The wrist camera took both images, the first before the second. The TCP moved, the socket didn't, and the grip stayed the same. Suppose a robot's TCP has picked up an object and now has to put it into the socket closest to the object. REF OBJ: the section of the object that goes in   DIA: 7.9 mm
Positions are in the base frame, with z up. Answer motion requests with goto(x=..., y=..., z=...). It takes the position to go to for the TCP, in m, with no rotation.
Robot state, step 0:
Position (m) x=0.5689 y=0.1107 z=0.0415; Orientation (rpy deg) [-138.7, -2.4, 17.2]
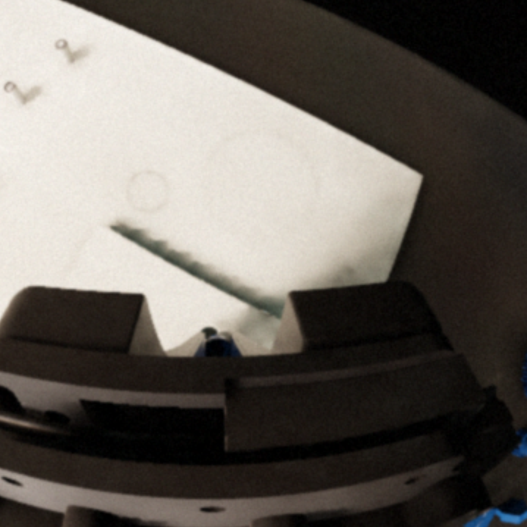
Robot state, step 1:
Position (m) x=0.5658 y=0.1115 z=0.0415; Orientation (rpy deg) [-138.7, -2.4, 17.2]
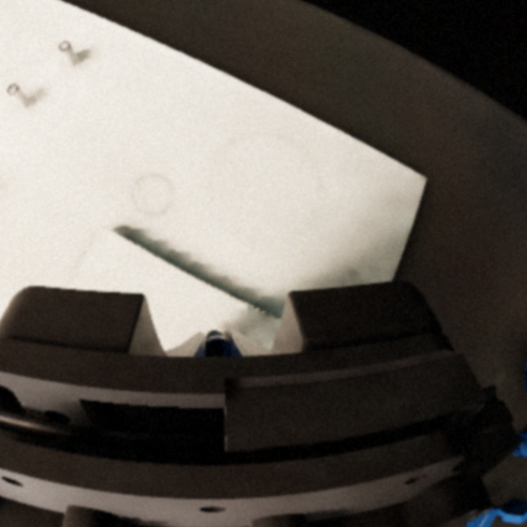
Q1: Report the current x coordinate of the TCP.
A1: 0.5658
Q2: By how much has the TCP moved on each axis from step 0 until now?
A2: x=-0.0031 y=0.0008 z=0.0000
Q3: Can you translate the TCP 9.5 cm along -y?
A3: goto(x=0.5658, y=0.0165, z=0.0415)
